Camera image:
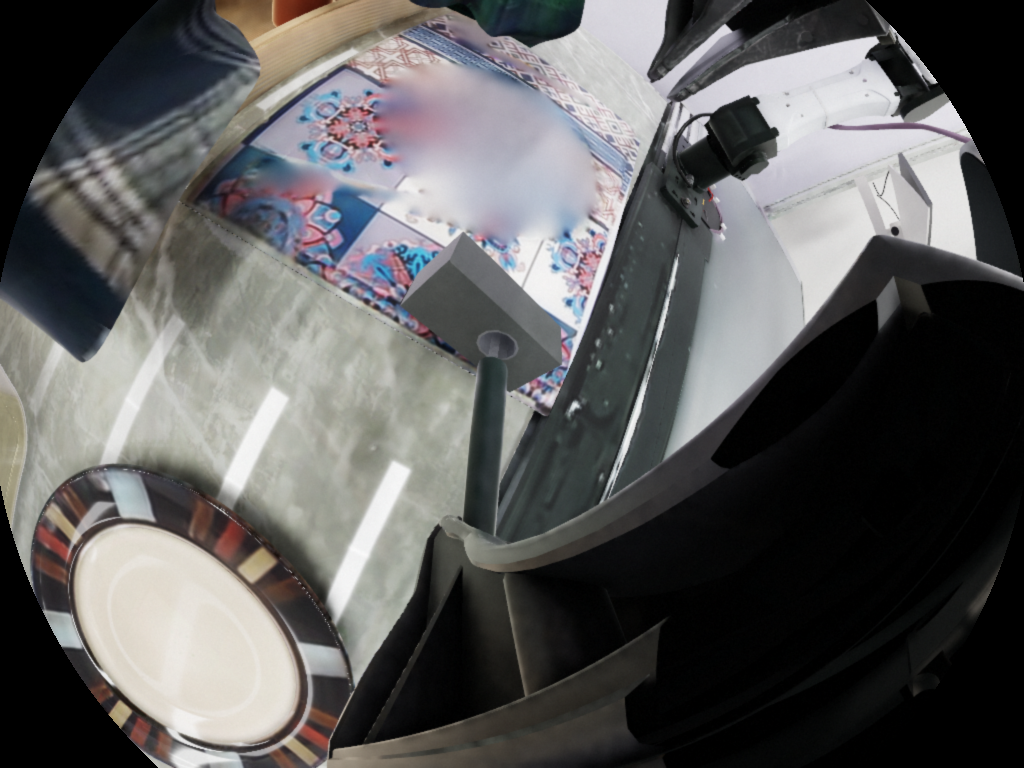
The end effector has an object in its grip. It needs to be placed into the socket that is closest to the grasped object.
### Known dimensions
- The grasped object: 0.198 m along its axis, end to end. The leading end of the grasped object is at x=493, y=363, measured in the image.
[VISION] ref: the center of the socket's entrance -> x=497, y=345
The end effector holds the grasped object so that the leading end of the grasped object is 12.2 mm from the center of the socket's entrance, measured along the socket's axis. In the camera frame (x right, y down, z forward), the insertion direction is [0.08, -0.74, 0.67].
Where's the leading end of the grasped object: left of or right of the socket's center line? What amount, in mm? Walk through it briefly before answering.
Leading end at x=493, y=363, socket at x=497, y=345
Gap along the axis ≈ 12.2 mm
Pushed straight in, it lands at x=496, y=344
Its miss has a component of 1.3 px left
Scale that way ≈ 2.17 px/mm
Offset = 1.3 / 2.17 = 0.6 mm
Answer: left, 0.6 mm

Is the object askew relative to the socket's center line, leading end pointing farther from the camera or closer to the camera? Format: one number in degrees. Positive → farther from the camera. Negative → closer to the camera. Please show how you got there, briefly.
Leading end at x=493, y=363
50 mm back along its center line: x=485, y=453
If it were straight, that would be at x=477, y=463
The difference has a component of 9.7 px closer to the camera
At about 1.45 px/mm, that's 9.7 / 1.45 = 6.7 mm
Its tail end leans asin(6.7 / 50) = 8° that way, so its leading end points farther from the camera
Answer: +8

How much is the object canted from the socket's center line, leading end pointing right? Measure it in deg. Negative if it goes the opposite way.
-2
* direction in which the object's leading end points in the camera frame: [0.02, -0.65, 0.76]
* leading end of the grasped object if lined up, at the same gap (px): x=494, y=364
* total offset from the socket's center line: 0.8 mm
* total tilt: 8 degrees
